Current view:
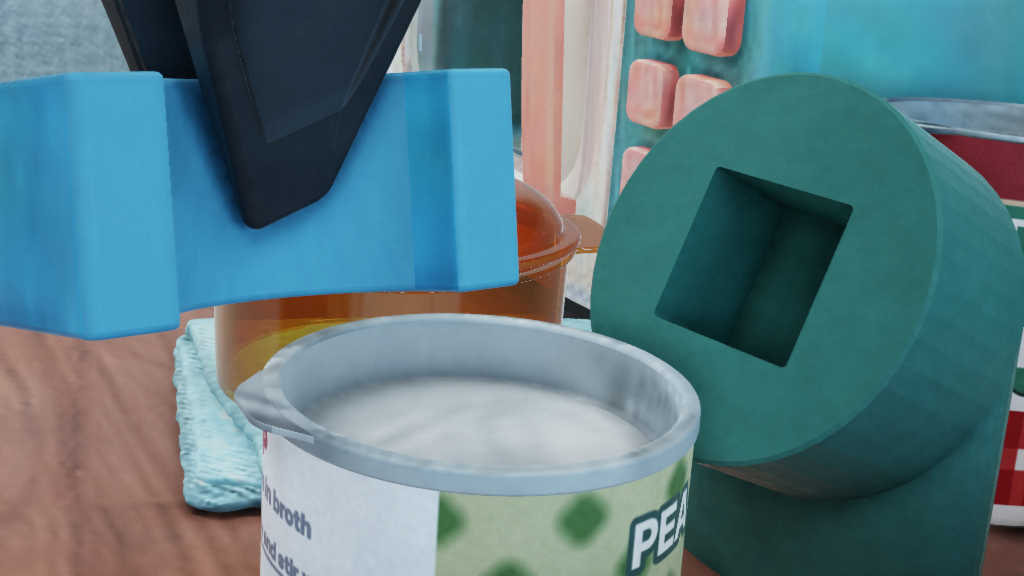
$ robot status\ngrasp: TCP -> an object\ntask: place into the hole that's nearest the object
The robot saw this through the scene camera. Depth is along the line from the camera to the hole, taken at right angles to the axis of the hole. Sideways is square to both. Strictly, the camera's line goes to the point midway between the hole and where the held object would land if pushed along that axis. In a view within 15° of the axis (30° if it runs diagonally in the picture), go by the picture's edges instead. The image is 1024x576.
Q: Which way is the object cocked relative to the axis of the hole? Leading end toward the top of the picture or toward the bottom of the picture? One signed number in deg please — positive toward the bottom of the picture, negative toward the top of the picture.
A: -23
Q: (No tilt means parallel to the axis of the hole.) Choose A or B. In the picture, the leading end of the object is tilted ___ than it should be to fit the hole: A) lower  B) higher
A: B
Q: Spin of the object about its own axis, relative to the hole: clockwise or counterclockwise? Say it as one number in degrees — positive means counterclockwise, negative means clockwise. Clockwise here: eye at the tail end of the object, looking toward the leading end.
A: 13
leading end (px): (449, 177)
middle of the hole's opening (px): (749, 262)
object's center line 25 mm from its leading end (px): (298, 188)
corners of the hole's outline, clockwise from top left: (717, 165), (854, 206), (784, 368), (652, 315)
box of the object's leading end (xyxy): [381, 67, 524, 284]
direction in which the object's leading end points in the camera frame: [0.76, -0.10, 0.65]
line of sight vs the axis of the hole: 38°
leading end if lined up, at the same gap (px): (475, 114)
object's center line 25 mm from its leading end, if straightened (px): (316, 112)
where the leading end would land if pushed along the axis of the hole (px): (728, 314)
